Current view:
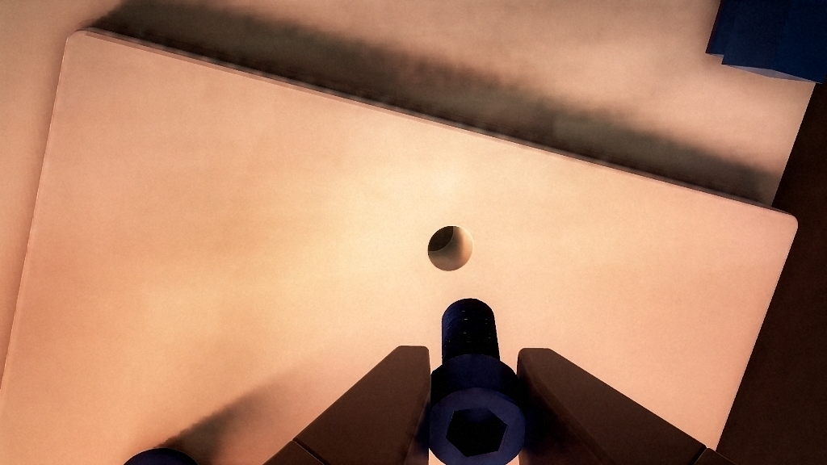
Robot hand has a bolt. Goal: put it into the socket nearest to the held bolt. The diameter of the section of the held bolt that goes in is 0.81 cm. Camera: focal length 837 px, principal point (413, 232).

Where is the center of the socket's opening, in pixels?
(450, 248)
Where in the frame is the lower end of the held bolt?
(468, 320)
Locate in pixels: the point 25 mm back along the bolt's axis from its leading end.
(474, 415)
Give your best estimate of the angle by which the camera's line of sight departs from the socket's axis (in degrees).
22°
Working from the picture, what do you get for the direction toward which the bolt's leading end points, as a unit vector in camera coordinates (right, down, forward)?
[0.03, -0.38, 0.92]
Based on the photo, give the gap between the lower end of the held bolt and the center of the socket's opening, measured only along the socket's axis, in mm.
36.6 mm
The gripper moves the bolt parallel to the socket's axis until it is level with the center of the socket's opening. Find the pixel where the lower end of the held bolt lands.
(413, 254)
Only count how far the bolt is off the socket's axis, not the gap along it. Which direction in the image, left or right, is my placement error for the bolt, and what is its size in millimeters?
Left, 7.5 mm
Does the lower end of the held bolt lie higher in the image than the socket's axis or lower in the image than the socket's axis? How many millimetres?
lower, 0.6 mm
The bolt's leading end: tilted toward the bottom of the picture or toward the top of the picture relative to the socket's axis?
up
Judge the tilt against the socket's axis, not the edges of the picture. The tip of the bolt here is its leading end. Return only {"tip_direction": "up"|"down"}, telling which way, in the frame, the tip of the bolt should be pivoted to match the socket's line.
{"tip_direction": "down"}
